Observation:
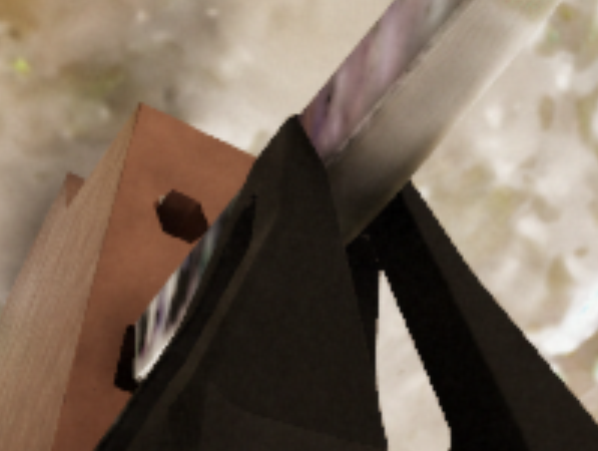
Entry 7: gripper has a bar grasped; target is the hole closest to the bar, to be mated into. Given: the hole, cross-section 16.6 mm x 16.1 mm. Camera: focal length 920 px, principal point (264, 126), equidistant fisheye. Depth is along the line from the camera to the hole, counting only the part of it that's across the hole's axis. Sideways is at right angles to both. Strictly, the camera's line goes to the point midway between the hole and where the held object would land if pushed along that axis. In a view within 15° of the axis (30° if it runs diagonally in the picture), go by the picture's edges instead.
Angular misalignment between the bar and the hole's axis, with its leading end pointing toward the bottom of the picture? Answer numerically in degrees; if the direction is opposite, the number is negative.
3
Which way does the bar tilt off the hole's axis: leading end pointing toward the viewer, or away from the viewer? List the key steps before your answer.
If it were straight, the bar would be seen about 35° from end-on
It's seen about 32° from end-on
Its rear end leans 35 - 32 = 3° toward the viewer, so its leading end points away from the viewer
Answer: away
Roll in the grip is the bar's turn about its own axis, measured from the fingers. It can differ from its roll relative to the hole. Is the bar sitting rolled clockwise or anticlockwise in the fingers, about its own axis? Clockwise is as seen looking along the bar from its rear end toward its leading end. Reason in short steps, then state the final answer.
Across its leading end, its midline runs from (133, 352) to (196, 362)
Square in the fingers, that would run from (133, 347) to (196, 367)
So it's rolled about 10° anticlockwise
Answer: anticlockwise
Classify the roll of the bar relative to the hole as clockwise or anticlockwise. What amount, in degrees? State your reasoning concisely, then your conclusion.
Across its leading end, its midline runs from (133, 352) to (196, 362)
Matched to the hole, that would run from (133, 346) to (196, 367)
So it's rolled about 11° anticlockwise
Answer: 11° anticlockwise
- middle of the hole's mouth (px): (152, 366)
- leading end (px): (165, 357)
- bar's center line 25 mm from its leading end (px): (209, 308)
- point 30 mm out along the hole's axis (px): (215, 308)
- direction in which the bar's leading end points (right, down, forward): [-0.43, 0.59, 0.69]
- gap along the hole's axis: 3.5 mm
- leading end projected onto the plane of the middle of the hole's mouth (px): (158, 363)
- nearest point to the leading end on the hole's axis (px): (159, 360)
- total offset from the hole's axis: 1.8 mm
